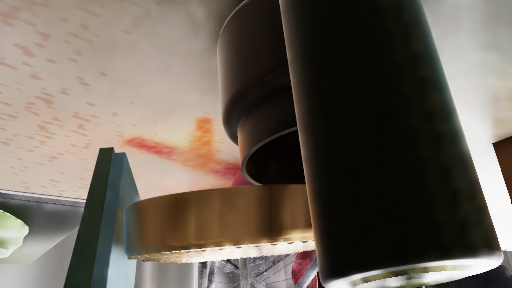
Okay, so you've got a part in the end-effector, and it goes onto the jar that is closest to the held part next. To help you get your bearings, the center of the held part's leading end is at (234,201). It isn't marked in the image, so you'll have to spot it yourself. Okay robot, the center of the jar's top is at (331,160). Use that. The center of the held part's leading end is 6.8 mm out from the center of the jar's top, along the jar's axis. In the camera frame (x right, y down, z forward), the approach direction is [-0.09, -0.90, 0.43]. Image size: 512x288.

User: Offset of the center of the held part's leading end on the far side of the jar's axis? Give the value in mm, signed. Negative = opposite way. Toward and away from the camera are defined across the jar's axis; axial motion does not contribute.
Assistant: 3.1
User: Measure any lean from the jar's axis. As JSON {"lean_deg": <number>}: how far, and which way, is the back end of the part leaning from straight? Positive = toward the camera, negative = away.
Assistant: {"lean_deg": -12}
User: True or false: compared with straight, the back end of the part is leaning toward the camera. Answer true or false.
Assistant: false
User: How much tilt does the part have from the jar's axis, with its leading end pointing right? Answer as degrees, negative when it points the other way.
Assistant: 1
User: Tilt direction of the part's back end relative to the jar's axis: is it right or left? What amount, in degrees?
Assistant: Left, 1°
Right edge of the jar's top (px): (424,149)
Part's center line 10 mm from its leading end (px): (237,241)
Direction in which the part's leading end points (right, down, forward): [-0.08, -0.97, 0.23]
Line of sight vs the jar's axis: 68°
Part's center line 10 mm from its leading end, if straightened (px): (237,240)
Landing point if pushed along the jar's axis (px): (232,177)
